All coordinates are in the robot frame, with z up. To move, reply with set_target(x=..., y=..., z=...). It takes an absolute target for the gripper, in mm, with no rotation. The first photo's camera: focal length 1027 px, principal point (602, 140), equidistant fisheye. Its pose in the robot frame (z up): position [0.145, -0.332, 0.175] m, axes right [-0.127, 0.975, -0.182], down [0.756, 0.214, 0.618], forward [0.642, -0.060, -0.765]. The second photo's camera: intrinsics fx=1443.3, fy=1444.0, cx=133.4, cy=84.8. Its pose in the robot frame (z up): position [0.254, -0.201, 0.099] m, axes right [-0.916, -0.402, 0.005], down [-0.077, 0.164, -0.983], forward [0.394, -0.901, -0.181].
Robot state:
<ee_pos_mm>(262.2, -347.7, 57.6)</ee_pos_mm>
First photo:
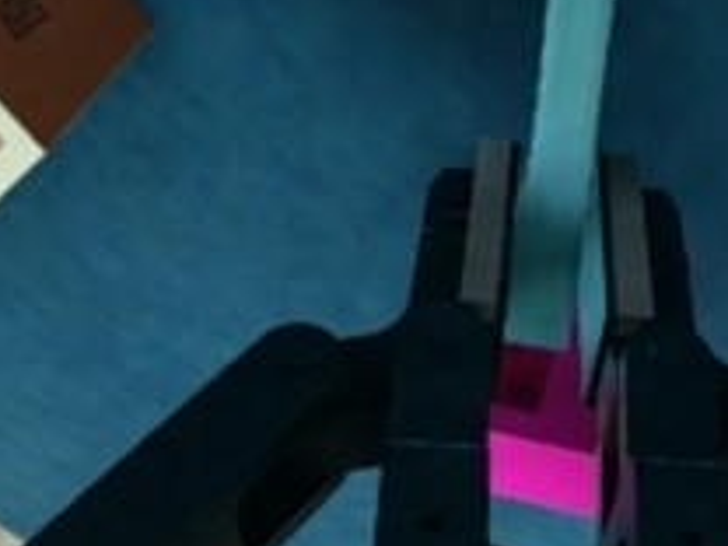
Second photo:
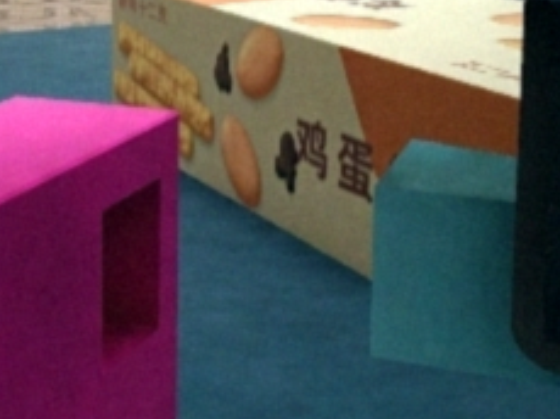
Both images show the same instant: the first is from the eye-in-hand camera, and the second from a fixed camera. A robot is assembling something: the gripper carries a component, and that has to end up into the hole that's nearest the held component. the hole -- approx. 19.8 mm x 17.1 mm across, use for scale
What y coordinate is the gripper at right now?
-347.7
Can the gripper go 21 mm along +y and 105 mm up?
set_target(x=262.2, y=-326.7, z=162.6)
